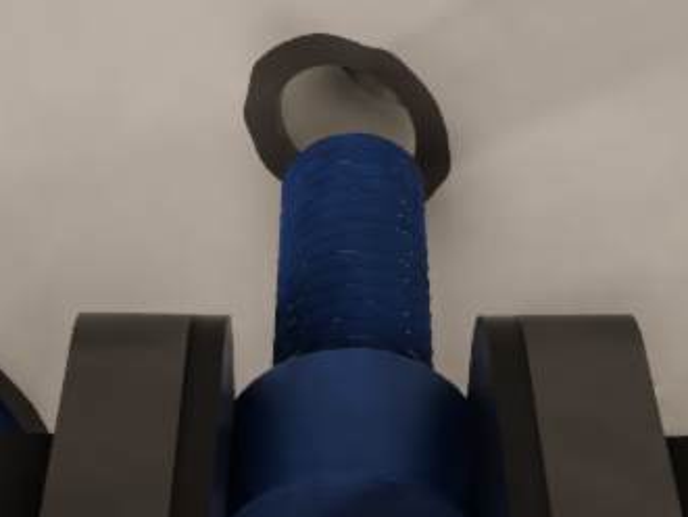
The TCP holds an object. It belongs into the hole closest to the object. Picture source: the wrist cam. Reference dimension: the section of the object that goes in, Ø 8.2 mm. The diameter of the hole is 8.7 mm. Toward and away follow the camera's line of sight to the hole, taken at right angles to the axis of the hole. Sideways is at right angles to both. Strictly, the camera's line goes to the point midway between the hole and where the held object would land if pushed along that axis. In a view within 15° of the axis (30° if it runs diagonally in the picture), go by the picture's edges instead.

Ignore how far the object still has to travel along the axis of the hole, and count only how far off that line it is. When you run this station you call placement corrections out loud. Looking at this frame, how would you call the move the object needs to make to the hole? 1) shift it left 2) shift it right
1
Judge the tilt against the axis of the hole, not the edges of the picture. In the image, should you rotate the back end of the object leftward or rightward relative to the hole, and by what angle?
Leftward, 18°
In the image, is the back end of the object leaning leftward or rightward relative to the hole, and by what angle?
Rightward, 18°
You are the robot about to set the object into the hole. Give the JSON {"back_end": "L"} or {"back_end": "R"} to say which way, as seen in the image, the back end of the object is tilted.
{"back_end": "R"}
